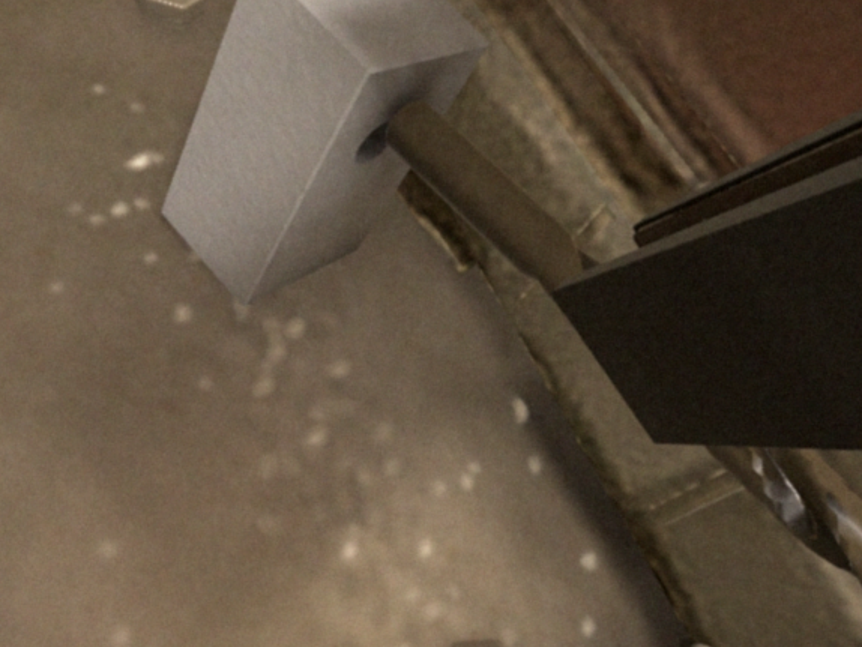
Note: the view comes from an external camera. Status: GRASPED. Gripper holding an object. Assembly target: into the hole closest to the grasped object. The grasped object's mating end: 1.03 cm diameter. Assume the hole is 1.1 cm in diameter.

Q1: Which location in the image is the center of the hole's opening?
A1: (377, 141)

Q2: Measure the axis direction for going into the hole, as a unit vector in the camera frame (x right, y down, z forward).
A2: [-0.67, -0.71, 0.19]

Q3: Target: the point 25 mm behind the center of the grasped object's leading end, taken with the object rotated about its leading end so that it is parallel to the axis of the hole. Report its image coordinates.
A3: (502, 221)

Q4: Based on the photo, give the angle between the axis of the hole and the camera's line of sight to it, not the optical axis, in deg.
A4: 69.3

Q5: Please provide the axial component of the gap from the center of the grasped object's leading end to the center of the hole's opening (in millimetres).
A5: 1.9

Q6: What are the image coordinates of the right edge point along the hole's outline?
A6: (399, 120)

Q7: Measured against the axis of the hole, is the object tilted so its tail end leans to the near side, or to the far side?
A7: near side

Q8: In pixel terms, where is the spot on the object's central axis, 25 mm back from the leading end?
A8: (503, 214)

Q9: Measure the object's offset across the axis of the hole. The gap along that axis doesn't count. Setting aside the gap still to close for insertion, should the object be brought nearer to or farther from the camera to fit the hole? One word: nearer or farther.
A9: farther

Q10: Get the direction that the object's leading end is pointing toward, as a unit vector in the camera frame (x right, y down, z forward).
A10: [-0.67, -0.67, 0.32]

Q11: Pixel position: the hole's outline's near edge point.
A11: (369, 134)

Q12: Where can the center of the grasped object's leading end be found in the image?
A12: (405, 121)

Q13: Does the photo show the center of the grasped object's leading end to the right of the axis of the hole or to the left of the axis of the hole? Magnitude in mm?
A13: 5.9 mm right

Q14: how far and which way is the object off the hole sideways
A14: 5.9 mm right
